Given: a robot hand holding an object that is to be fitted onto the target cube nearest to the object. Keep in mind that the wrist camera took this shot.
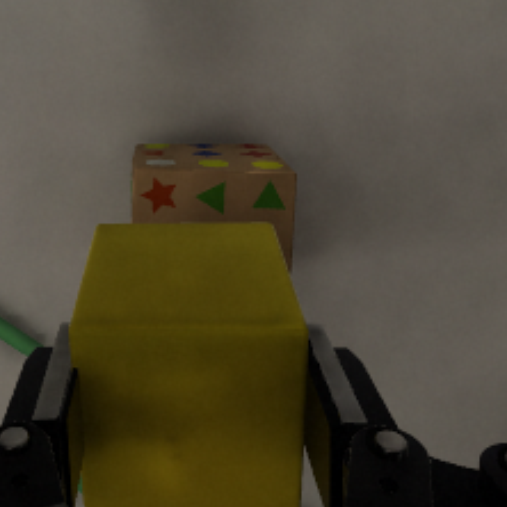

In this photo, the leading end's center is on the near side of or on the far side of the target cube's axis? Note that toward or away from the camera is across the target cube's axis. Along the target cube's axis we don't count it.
Far side

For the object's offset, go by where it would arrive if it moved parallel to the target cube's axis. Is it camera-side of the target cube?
No.

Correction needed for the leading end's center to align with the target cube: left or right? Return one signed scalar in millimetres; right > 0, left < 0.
10.5

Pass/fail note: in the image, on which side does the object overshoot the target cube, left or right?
Left

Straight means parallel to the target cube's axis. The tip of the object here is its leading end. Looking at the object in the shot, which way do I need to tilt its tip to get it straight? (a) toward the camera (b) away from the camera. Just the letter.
b

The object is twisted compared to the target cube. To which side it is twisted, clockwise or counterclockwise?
Counterclockwise

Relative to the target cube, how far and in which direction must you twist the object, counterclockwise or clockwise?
Twist it 3° clockwise.

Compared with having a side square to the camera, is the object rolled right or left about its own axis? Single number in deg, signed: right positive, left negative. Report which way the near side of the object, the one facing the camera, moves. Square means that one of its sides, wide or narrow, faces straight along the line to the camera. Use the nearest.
1
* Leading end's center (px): [184, 298]
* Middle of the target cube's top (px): [211, 250]
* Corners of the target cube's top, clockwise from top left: [133, 167], [298, 173], [288, 330], [128, 323]
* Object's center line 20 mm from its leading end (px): [186, 341]
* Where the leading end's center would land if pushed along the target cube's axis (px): [181, 264]
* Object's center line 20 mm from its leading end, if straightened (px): [187, 329]
